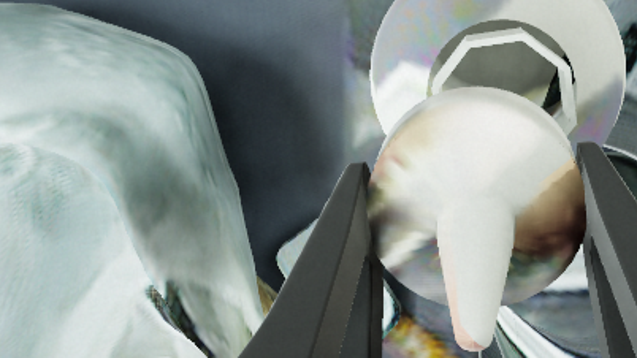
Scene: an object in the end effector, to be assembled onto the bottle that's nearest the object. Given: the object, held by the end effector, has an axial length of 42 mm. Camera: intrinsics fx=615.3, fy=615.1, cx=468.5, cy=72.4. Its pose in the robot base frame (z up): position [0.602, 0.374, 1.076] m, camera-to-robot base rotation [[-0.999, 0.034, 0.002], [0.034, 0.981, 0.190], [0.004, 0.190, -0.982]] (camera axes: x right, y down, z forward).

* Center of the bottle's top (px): (504, 106)
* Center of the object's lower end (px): (476, 179)
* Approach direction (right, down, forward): [0.00, -0.19, 0.98]
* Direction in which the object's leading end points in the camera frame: [0.02, -0.31, 0.95]
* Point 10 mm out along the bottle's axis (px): (508, 118)
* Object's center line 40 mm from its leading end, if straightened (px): (481, 297)
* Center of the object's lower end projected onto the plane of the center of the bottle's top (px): (475, 149)
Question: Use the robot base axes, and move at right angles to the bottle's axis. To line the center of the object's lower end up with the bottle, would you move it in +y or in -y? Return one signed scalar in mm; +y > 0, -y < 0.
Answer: -9.4
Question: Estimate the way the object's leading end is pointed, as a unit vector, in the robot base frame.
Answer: [-0.03, -0.12, -0.99]
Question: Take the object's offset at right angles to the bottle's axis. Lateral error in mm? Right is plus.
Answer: -7.5 mm
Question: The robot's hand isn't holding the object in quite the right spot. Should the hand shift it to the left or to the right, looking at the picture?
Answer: It should shift it to the right.
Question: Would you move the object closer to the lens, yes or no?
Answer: Yes
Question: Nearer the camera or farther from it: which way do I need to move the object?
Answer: Nearer the camera.
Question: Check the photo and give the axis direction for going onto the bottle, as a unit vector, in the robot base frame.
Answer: [0.00, 0.00, -1.00]
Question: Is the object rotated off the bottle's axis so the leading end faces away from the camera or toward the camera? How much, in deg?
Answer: Toward, 7°
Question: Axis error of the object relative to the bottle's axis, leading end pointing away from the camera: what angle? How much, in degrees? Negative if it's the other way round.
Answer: -7
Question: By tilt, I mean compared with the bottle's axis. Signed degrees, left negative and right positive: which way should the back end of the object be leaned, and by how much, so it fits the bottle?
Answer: +2°
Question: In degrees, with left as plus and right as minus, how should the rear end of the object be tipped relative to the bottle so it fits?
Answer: -2°
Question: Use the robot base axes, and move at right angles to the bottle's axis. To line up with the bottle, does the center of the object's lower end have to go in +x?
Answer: No
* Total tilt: 7°
